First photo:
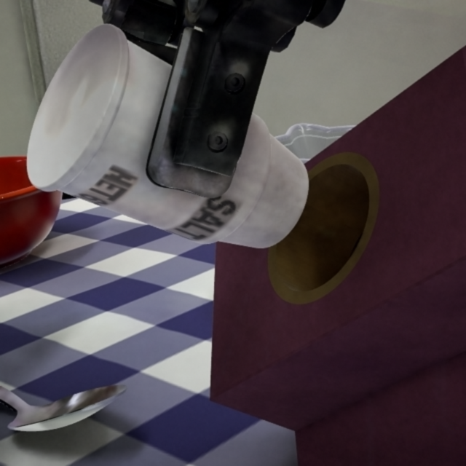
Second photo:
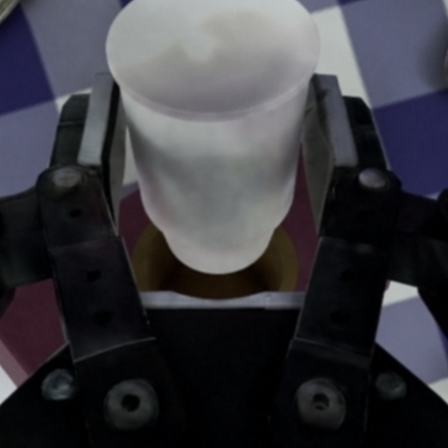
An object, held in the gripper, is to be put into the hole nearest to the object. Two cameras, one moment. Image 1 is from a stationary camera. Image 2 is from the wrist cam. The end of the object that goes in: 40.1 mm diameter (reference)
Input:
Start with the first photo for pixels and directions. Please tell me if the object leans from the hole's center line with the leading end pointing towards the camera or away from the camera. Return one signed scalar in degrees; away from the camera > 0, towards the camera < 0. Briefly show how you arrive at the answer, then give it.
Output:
Leading end at [279, 204]
50 mm back along its center line: [137, 136]
If it were straight, that would be at [137, 131]
The difference has a component of 2.5 px towards the camera
At about 1.42 px/mm, that's 2.5 / 1.42 = 1.8 mm
Its back end leans asin(1.8 / 50) = 2° that way, so its leading end points away from the camera
Answer: 2
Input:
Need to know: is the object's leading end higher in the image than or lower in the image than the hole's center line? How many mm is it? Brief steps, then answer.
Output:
Leading end at [279, 204], hole at [320, 226]
Gap along the axis ≈ 15.7 mm
Pushed straight in, it lands at [319, 224]
Its miss has a component of 1.5 px up in the image
Scale that way ≈ 3.33 px/mm
Offset = 1.5 / 3.33 = 0.5 mm
Answer: 0.5 mm higher
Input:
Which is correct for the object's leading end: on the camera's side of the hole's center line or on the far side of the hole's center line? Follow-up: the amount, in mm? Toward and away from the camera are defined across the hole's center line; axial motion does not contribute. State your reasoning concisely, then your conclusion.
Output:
The first photo: leading end at [279, 204], hole at [320, 226]
The second photo: leading end at [218, 234], hole at [214, 263]
Let g be the gap along the axis, d the offset away from the first photo's camera, and s the offset downward in the first photo
s ≈ -0.5 mm
In the first photo it looks 13.6 mm out along the axis: 0.83 g + 0.56 d = 13.6
In the second photo it looks 1.0 mm across the axis (right is positive): 1.0 d + 0.05 s = 1.0
Solving: g = 15.7 mm, d = 1.0 mm
Answer: 1.0 mm to the far side
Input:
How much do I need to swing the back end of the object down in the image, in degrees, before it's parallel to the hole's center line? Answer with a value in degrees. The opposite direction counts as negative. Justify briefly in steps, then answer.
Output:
Leading end at [279, 204]
50 mm back along its center line: [137, 136]
If it were straight, that would be at [137, 131]
The difference has a component of 4.4 px down in the image
At about 3.76 px/mm, that's 4.4 / 3.76 = 1.2 mm
Its back end leans asin(1.2 / 50) = 1° that way, so its leading end points up in the image
Answer: -1
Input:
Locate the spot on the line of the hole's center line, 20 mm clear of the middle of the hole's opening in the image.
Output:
[269, 200]
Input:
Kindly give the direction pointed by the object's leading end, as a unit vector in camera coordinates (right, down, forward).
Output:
[0.78, 0.34, 0.52]
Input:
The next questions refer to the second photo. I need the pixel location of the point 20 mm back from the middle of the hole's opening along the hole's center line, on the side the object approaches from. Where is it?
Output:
[215, 223]
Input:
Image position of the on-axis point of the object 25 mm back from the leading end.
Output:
[217, 176]
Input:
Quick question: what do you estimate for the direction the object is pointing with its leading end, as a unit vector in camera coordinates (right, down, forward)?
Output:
[0.01, 0.66, 0.75]
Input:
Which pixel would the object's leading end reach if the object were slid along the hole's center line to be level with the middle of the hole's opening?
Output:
[217, 265]
